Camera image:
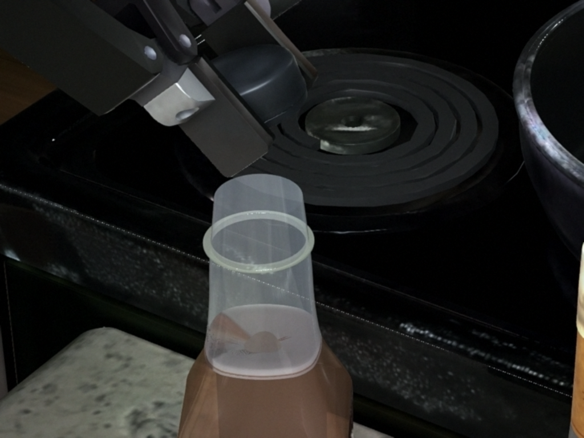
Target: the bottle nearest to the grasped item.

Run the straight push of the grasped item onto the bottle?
Not yet. Swing the grasped item's rear end 16° right and 7° towards the camera, pivoting on its bottom. Shift the grasped item 3 mm away from the camera. Then guide it straight on.
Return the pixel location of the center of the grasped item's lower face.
(251, 111)
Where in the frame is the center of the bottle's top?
(258, 195)
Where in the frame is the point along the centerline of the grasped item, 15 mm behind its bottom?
(237, 71)
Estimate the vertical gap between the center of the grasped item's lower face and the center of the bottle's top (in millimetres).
35 mm
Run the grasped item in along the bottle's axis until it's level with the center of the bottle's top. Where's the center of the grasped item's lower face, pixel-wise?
(254, 199)
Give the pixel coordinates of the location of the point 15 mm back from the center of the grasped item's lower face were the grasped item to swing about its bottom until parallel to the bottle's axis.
(250, 72)
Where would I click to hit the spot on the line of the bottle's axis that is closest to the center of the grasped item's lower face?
(255, 107)
